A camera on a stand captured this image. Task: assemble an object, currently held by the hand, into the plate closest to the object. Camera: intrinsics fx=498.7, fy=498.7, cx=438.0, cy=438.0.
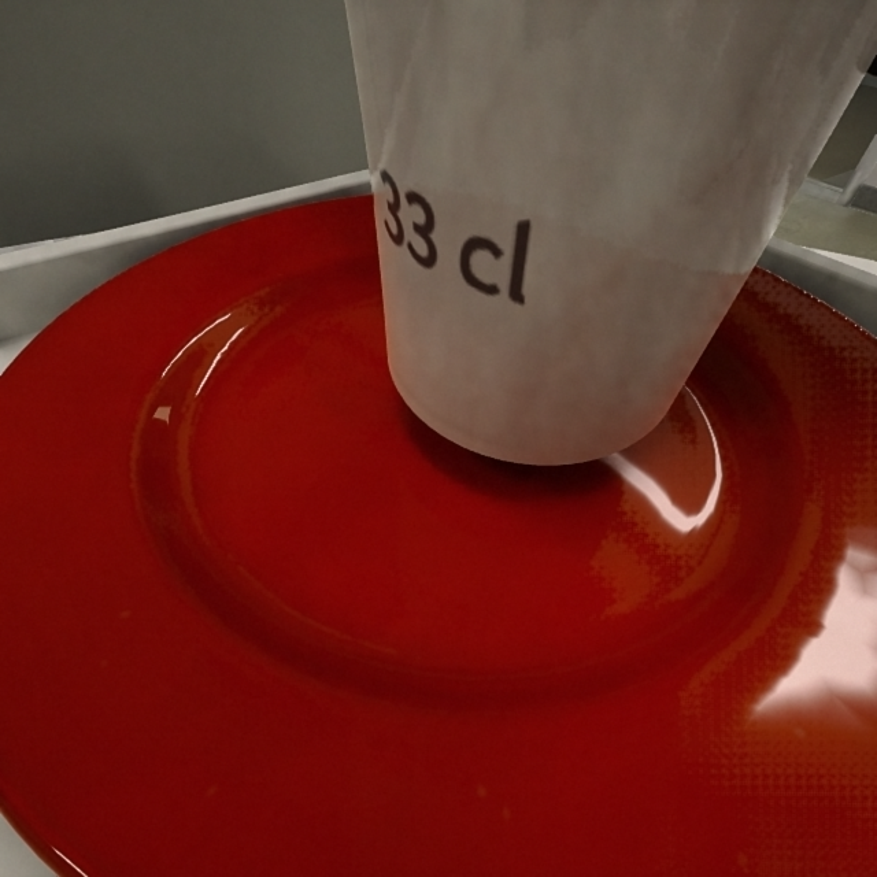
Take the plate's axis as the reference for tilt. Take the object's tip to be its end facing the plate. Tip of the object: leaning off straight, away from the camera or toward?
Away
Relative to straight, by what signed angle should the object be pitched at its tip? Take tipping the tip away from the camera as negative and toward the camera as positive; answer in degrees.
+7.4°
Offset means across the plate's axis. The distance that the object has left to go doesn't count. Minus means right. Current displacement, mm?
-24.8 mm
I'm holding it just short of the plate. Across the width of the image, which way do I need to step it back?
To the left.
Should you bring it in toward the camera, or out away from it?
Out away from it
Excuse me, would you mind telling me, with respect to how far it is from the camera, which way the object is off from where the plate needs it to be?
Too near the camera
